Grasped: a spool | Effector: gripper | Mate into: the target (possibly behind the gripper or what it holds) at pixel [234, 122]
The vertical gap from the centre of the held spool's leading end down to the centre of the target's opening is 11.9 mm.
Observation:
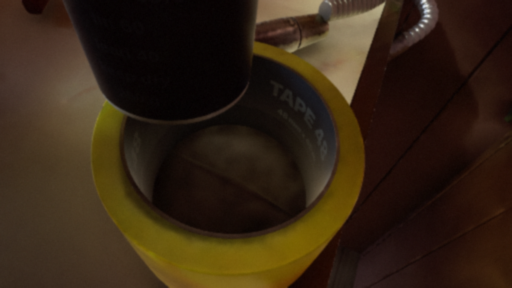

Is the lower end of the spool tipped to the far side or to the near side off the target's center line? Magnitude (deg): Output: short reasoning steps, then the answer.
If it were straight, the spool would be seen about 51° from end-on
It's seen about 51° from end-on
Its top leans 51 - 51 = 0°
Answer: 0 deg
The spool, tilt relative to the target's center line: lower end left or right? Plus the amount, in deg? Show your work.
Lower end at (177, 69)
20 mm back along its center line: (170, 15)
If it were straight, that would be at (168, 16)
The difference has a component of 1.3 px right
At about 3.45 px/mm, that's 1.3 / 3.45 = 0.4 mm
Its top leans asin(0.4 / 20) = 1° that way, so its lower end points left
Answer: Left, 1 deg
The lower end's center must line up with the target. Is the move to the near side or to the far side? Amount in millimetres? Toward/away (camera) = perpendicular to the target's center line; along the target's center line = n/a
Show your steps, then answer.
Lower end at (177, 69), target at (234, 122)
Gap along the axis ≈ 11.9 mm
Pushed straight in, it lands at (181, 94)
Its miss has a component of 31.3 px to the far side
Scale that way ≈ 1.96 px/mm
Offset = 31.3 / 1.96 = 16.0 mm
Answer: Near side, 16.0 mm
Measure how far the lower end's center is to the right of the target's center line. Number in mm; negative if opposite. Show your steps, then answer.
Lower end at (177, 69), target at (234, 122)
Gap along the axis ≈ 11.9 mm
Pushed straight in, it lands at (181, 94)
Its miss has a component of 50.5 px left
Scale that way ≈ 2.71 px/mm
Offset = 50.5 / 2.71 = 18.6 mm
Answer: -18.6
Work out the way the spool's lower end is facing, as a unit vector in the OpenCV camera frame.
[-0.10, 0.60, 0.79]
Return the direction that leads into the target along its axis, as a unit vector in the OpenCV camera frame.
[-0.08, 0.60, 0.80]
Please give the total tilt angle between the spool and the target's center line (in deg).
1 deg
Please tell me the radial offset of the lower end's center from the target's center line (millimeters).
24.5 mm
